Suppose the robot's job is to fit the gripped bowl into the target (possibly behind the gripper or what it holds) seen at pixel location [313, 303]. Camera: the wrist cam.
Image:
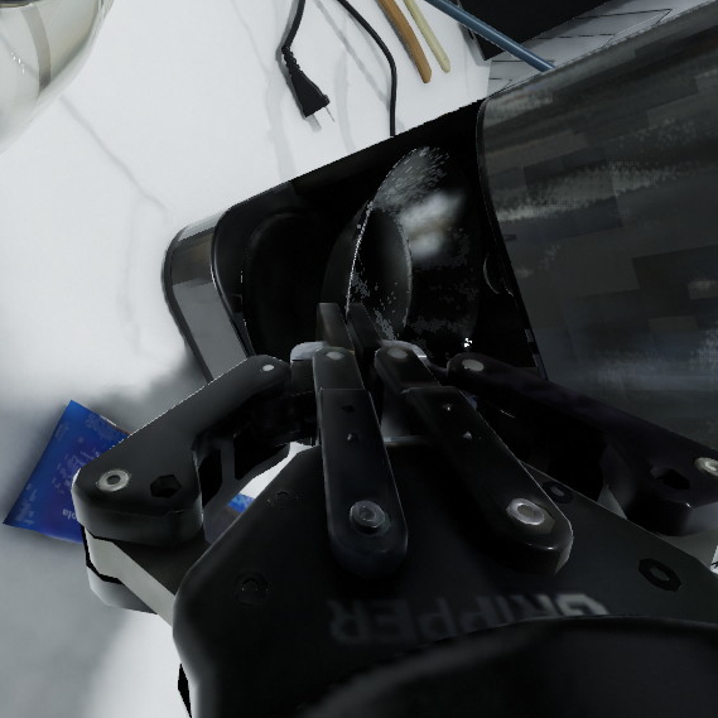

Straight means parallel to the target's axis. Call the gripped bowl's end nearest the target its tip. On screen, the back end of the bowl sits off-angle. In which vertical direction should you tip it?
Up

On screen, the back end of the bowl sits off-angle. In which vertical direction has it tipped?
Down

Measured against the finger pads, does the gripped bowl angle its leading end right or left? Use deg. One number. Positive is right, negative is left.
-44.9

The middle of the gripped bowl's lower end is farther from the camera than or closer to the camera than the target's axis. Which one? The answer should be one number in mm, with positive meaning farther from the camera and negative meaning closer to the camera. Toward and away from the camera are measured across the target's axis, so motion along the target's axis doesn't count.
-20.3

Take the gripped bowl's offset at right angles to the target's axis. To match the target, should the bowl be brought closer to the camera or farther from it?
Farther

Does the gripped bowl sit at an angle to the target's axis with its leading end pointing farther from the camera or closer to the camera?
Farther

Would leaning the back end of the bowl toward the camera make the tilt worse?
Yes
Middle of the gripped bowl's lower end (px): (371, 296)
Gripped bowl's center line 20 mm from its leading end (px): (409, 300)
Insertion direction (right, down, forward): [-0.72, 0.17, 0.67]
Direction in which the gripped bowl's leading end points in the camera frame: [-0.73, -0.10, 0.68]
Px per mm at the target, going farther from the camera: 1.0
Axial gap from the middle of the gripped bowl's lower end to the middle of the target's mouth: 51.1 mm
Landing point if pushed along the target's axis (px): (292, 310)
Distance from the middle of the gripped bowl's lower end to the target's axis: 20.4 mm
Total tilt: 15.3 degrees
